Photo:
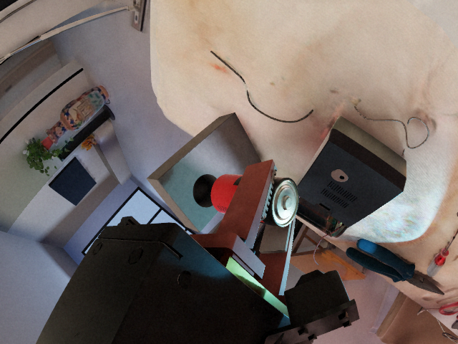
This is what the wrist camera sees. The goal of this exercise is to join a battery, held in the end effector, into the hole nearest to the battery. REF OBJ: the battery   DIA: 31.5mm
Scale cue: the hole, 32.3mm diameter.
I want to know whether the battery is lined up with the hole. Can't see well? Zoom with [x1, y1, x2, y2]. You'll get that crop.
[130, 110, 300, 280]
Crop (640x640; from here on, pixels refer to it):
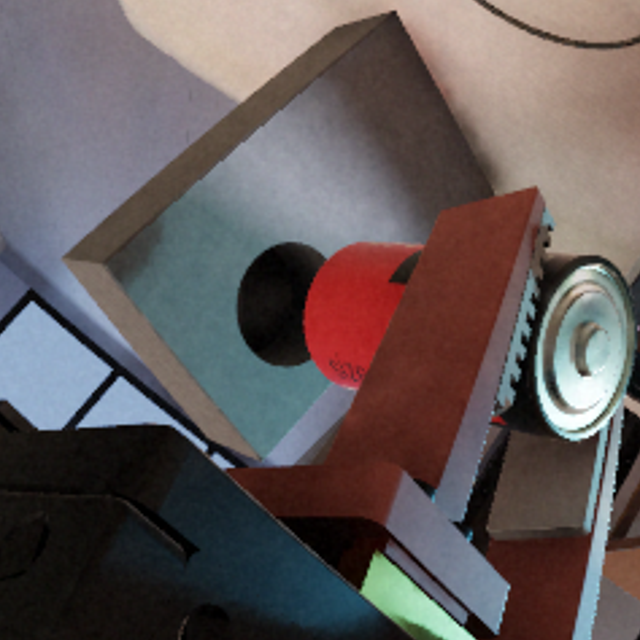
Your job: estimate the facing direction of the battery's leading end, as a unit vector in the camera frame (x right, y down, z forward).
[-0.66, -0.03, 0.75]
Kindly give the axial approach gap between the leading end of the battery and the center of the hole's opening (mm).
40.3 mm
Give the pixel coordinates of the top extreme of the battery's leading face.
[373, 242]
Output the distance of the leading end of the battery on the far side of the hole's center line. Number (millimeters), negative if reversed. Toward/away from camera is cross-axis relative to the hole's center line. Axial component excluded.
-9.3
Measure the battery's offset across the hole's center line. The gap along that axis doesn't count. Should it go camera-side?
No.
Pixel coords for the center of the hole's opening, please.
[290, 304]
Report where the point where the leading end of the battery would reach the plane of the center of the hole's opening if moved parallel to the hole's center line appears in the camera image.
[260, 300]
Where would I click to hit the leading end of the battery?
[362, 315]
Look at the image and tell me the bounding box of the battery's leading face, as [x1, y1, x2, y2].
[302, 241, 416, 388]
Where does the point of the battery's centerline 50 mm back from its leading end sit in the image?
[553, 344]
